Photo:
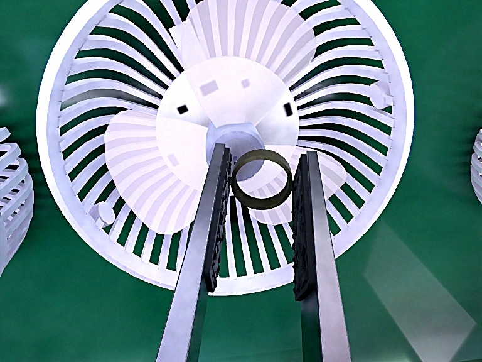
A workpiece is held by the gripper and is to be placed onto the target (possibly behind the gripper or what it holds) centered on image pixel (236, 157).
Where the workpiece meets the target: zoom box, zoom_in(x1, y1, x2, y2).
zoom_in(200, 90, 380, 270)
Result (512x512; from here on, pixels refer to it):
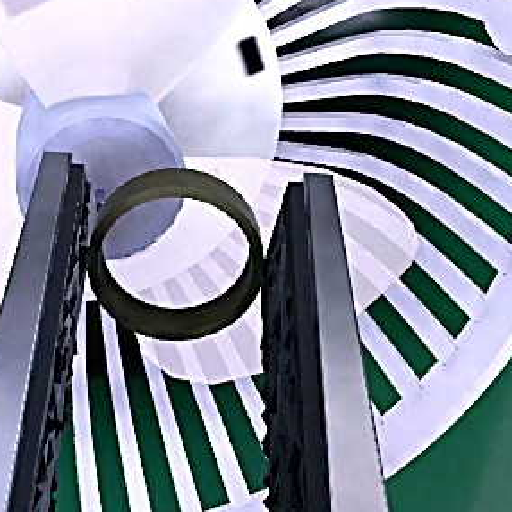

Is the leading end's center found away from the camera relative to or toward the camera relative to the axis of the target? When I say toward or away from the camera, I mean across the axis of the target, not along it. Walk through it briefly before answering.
Leading end at (175, 246), target at (103, 191)
Gap along the axis ≈ 10.2 mm
Pushed straight on, it lands at (164, 219)
Its miss has a component of 45.6 px away from the camera
Scale that way ≈ 5.03 px/mm
Offset = 45.6 / 5.03 = 9.1 mm
Final answer: away

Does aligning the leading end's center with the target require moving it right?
no

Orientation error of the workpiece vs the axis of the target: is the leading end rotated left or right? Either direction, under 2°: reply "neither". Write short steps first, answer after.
Leading end at (175, 246)
10 mm back along its center line: (174, 275)
If it were straight, that would be at (187, 276)
The difference has a component of 11.8 px left
At about 6.37 px/mm, that's 11.8 / 6.37 = 1.9 mm
Its rear end leans asin(1.9 / 10) = 11° that way, so its leading end points right
Final answer: right

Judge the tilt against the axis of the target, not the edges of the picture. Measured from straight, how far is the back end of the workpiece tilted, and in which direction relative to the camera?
4°, toward the camera

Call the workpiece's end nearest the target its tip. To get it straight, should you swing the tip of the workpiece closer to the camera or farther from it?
closer
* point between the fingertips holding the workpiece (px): (179, 218)
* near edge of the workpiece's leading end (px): (152, 170)
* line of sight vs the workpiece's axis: 28°
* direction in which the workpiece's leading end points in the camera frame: [0.08, -0.48, 0.87]
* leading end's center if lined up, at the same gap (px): (110, 217)
